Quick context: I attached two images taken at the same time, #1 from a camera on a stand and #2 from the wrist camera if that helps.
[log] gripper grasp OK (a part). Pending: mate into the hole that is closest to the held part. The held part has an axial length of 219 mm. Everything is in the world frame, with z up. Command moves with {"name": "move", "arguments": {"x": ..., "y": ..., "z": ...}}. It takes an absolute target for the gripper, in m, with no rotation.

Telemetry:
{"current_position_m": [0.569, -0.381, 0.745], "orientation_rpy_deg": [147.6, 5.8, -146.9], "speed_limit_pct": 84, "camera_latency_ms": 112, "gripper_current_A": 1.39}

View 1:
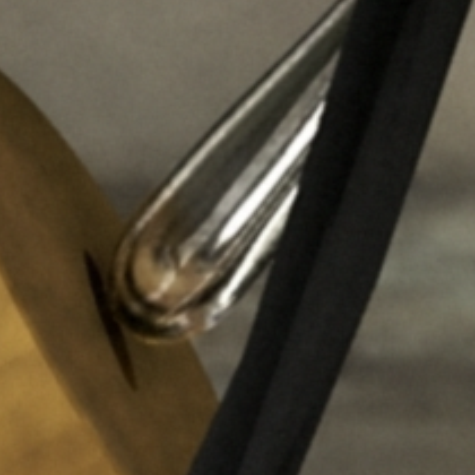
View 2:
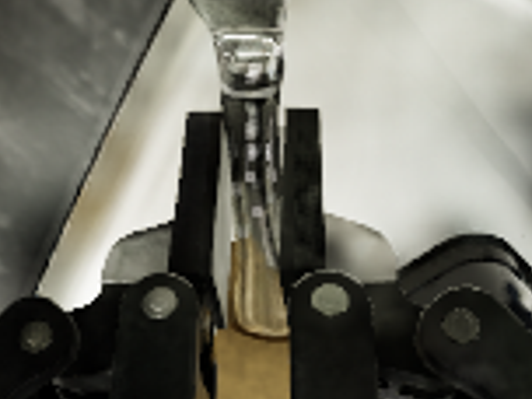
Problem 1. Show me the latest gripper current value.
1.39 A
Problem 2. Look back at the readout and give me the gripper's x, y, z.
[0.569, -0.381, 0.745]
